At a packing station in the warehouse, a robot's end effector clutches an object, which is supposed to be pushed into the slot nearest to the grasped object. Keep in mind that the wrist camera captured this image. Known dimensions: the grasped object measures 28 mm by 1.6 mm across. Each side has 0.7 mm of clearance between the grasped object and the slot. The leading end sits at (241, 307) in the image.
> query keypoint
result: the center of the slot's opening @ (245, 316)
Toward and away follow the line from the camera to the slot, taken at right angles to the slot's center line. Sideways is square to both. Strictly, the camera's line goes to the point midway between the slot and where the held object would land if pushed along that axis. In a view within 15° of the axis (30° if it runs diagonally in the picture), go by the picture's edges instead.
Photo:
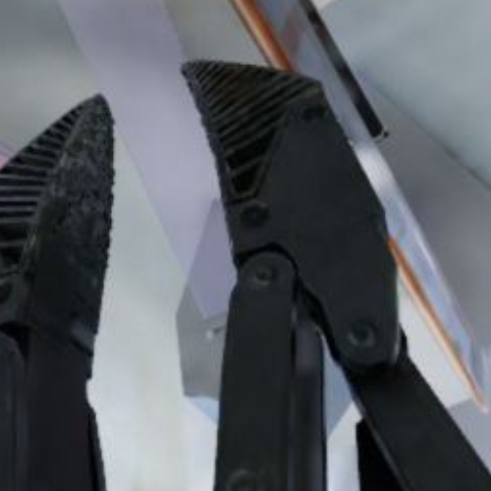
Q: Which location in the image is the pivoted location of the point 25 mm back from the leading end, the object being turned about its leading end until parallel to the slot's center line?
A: (206, 267)

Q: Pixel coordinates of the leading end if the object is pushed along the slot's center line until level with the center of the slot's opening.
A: (250, 318)

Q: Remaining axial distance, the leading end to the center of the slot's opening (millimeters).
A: 7.4 mm

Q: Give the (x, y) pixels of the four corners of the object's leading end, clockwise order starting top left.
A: (206, 318), (275, 293), (276, 296), (206, 321)

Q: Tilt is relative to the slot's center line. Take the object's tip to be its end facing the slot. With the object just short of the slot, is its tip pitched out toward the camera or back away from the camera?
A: Out toward the camera

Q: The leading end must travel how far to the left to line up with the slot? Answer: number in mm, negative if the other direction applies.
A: 1.1

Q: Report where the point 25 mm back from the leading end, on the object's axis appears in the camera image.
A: (218, 253)

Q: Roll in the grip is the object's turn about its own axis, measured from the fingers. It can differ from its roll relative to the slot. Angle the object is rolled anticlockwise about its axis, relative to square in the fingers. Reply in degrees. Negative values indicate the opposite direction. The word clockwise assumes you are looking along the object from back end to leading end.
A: 6

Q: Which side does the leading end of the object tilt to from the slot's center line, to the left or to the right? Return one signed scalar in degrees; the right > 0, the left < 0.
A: -15

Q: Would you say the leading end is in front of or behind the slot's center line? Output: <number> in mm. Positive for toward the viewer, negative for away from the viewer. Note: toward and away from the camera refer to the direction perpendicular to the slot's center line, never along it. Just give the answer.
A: 2.7

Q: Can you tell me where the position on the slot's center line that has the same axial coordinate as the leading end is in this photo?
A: (235, 305)
